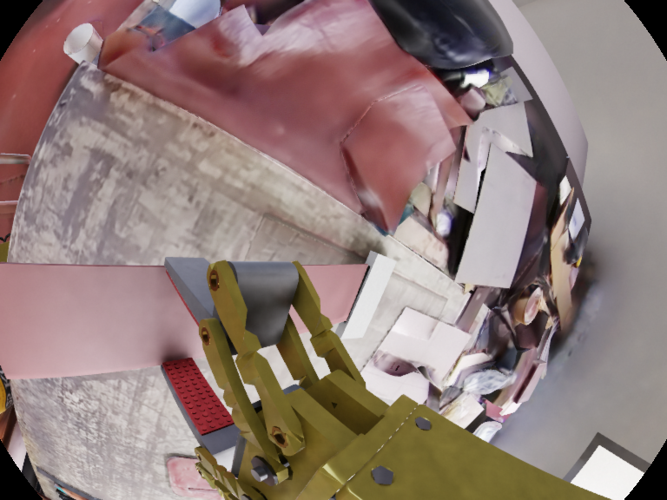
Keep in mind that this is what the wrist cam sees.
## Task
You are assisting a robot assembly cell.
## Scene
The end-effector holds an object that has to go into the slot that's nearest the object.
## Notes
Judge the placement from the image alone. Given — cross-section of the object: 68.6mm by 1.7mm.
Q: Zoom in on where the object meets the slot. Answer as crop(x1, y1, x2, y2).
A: crop(30, 40, 390, 400)
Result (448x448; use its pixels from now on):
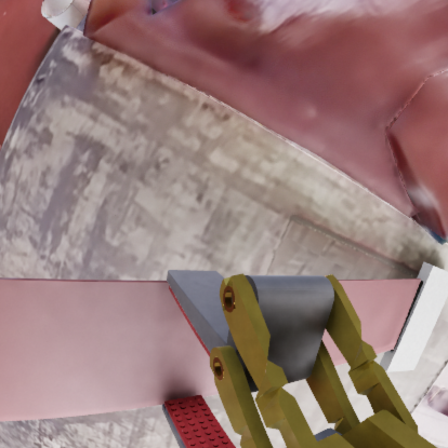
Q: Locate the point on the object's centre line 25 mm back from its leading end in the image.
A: (389, 318)
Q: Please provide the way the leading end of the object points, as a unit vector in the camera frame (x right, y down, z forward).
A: [0.61, 0.03, 0.79]
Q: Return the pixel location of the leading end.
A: (406, 315)
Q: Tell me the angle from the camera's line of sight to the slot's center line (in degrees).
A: 35
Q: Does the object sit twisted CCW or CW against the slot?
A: It sits twisted 3° CW.
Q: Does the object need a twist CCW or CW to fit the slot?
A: It needs a 3° twist CCW.
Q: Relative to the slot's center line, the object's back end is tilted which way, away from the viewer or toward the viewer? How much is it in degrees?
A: 3 deg toward
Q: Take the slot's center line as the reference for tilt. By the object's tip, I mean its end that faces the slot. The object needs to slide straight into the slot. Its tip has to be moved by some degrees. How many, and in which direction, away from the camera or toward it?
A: 3 degrees, toward the camera.
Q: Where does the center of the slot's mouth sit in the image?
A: (406, 317)
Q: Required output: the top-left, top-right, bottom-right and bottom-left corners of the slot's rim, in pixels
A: (420, 280), (423, 281), (392, 353), (389, 351)
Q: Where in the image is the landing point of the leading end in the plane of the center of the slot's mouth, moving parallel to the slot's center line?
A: (412, 315)
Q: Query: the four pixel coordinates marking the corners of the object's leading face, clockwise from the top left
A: (420, 278), (421, 279), (393, 348), (392, 347)
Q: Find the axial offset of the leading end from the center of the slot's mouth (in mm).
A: 8.2
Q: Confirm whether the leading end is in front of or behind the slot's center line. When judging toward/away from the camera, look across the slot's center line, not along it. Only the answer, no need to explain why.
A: in front
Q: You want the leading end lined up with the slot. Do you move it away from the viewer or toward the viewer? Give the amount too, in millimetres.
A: 5.5 mm away
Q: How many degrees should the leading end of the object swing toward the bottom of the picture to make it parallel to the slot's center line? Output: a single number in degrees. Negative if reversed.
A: 11
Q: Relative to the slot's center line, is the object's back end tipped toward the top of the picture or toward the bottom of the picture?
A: down
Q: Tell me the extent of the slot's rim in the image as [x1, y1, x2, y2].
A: [389, 280, 423, 353]
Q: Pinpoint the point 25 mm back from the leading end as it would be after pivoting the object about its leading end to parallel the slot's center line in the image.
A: (388, 312)
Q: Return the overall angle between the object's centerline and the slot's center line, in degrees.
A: 11
